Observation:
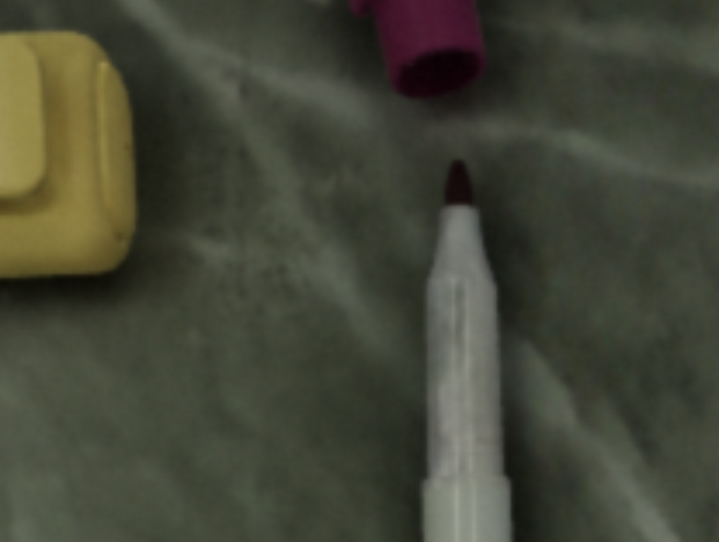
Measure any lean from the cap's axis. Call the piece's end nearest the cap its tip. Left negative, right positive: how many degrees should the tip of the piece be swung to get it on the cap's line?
-11°
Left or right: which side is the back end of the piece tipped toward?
Left
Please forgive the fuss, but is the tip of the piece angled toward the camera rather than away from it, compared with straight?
No
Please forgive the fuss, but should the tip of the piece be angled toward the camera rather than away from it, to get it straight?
Yes
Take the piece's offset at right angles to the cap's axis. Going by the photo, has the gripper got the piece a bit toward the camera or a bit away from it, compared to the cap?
A bit away from the camera, 1.9 mm.
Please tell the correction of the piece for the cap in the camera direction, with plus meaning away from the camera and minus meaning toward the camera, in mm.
-1.9 mm
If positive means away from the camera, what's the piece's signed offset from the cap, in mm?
+1.9 mm
